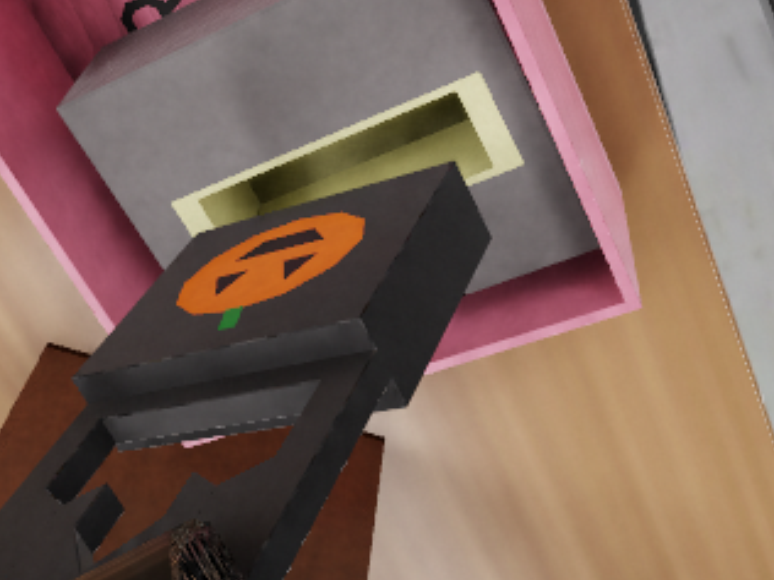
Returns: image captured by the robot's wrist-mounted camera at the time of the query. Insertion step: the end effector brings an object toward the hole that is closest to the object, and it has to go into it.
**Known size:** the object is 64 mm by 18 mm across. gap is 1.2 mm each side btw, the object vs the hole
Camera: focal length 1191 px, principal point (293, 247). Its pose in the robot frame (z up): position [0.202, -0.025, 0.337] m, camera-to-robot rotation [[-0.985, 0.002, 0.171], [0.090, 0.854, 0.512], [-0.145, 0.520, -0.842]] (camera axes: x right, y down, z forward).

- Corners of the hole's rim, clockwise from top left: (197, 199), (456, 90), (494, 167), (239, 267)

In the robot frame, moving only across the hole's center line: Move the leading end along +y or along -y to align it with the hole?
+y
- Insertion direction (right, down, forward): [0.14, -0.52, 0.84]

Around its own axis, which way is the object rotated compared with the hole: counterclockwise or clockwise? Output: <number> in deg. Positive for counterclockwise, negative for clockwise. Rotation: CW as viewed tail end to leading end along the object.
0

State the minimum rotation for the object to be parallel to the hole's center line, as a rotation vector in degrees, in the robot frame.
[2, -15, 0]
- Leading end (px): (335, 235)
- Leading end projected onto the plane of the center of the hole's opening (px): (351, 166)
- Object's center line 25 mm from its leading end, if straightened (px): (320, 303)
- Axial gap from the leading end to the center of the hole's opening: 30 mm
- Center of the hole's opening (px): (341, 184)

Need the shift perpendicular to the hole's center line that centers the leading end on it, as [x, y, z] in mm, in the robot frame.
[2.6, 4.4, 0.0]

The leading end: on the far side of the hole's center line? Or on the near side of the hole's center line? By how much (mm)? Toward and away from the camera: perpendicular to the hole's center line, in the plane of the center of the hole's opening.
Near side, 5 mm

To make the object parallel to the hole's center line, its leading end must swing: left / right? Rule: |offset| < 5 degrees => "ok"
Left

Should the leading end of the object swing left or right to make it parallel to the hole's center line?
Left

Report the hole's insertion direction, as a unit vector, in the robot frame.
[0.00, 0.00, -1.00]
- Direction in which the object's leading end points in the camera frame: [0.39, -0.53, 0.76]

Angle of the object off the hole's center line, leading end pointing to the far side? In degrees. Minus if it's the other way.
-6

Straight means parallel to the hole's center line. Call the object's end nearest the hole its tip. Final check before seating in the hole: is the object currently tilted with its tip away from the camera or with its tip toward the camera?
It is tilted with its tip 6° toward the camera.
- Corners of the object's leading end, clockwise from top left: (196, 232), (455, 159), (493, 238), (235, 299)
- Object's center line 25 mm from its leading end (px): (288, 304)
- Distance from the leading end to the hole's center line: 5 mm
